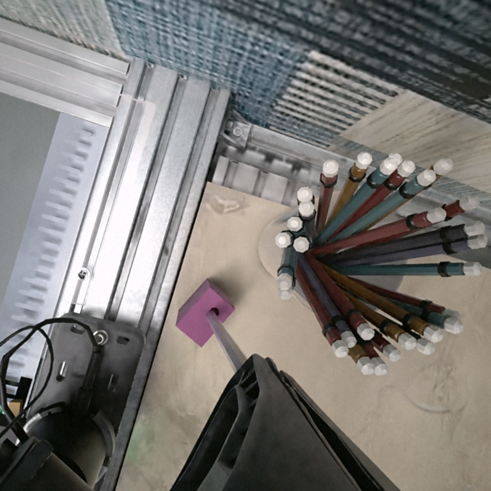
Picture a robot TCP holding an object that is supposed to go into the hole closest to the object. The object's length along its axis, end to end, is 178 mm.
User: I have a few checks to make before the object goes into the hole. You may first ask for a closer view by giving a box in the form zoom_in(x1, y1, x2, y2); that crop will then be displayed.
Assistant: zoom_in(160, 270, 260, 370)
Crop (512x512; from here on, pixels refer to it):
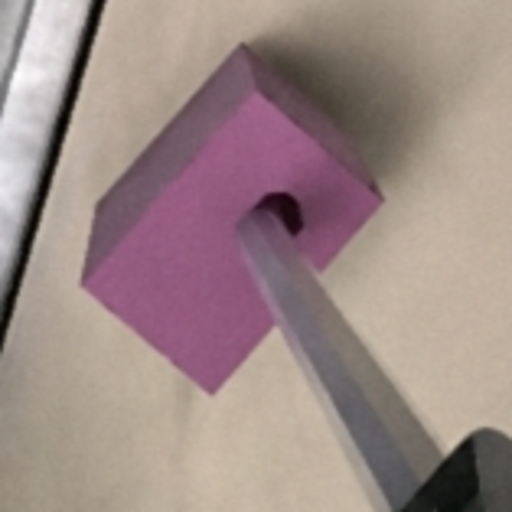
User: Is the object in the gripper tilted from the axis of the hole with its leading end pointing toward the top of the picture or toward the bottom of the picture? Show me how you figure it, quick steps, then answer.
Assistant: Leading end at (257, 231)
50 mm back along its center line: (294, 291)
If it were straight, that would be at (276, 326)
The difference has a component of 34.6 px toward the top of the picture
At about 8.35 px/mm, that's 34.6 / 8.35 = 4.1 mm
Its tail end leans asin(4.1 / 50) = 5° that way, so its leading end points toward the bottom of the picture
Final answer: down
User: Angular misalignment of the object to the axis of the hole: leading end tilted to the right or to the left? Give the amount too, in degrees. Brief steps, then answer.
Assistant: Leading end at (257, 231)
50 mm back along its center line: (294, 291)
If it were straight, that would be at (276, 326)
The difference has a component of 17.9 px to the right
At about 8.44 px/mm, that's 17.9 / 8.44 = 2.1 mm
Its tail end leans asin(2.1 / 50) = 2° that way, so its leading end points to the left
Final answer: 2° left
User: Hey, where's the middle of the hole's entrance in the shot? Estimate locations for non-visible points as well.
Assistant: (277, 218)
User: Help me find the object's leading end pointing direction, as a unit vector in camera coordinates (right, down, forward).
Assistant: [-0.19, 0.05, 0.98]
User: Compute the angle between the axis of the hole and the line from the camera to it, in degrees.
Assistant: 13
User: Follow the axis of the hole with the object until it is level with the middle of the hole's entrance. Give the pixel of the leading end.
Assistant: (256, 227)
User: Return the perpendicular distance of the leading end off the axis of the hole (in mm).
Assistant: 3.4
